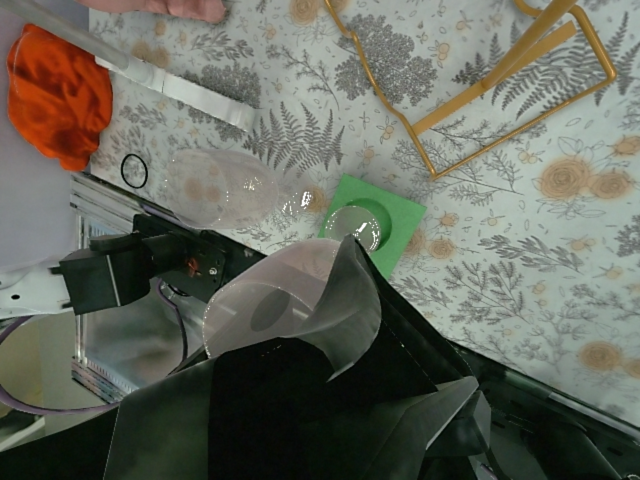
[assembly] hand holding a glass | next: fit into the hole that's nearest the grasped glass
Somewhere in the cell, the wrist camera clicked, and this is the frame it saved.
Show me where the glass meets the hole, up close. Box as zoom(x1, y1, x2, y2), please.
zoom(230, 130, 450, 350)
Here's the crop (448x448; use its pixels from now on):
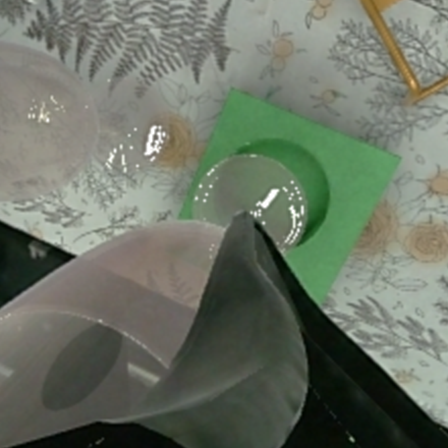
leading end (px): (248, 211)
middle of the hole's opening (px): (269, 196)
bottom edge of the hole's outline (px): (267, 252)
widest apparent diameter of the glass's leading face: 115 px
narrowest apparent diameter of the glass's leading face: 111 px
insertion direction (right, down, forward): [0.27, -0.20, 0.94]
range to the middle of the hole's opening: 27.9 cm
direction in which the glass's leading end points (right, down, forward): [0.28, -0.22, 0.94]
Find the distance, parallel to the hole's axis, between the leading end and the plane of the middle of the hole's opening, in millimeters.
Hard to tell when looking along the axis: roughly 0 to 29 mm. A look from the side would settle it.
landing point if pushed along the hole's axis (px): (249, 209)
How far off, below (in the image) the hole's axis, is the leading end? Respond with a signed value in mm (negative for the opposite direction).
+8.4
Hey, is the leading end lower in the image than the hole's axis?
yes
